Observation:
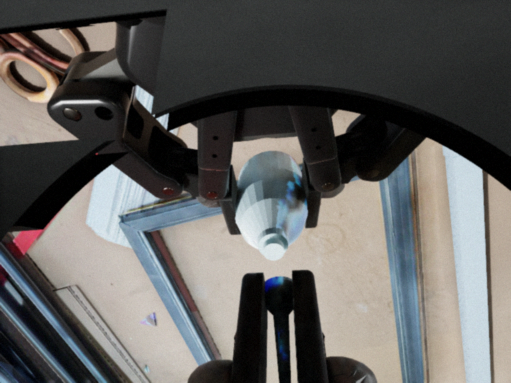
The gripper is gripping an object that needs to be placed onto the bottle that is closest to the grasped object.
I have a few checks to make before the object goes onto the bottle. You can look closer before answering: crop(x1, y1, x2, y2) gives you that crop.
crop(200, 153, 430, 383)
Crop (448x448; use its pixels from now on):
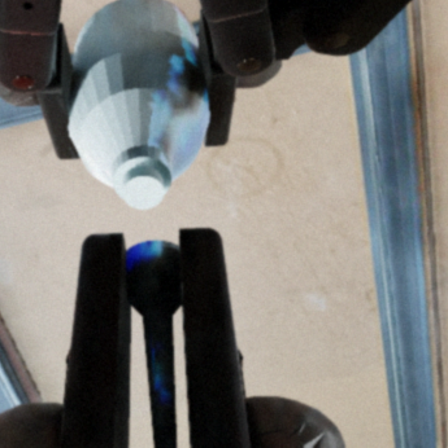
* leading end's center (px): [154, 265]
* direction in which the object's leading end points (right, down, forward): [0.01, -0.56, 0.83]
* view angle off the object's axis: 51.3 degrees
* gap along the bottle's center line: 26 mm
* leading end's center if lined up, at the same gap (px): [149, 282]
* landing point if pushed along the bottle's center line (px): [147, 178]
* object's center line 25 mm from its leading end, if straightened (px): [165, 395]
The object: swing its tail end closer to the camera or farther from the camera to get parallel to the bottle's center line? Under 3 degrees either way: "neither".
closer
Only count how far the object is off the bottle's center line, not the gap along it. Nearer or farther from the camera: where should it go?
farther
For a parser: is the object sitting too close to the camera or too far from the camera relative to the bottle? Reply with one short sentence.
It is too close to the camera.
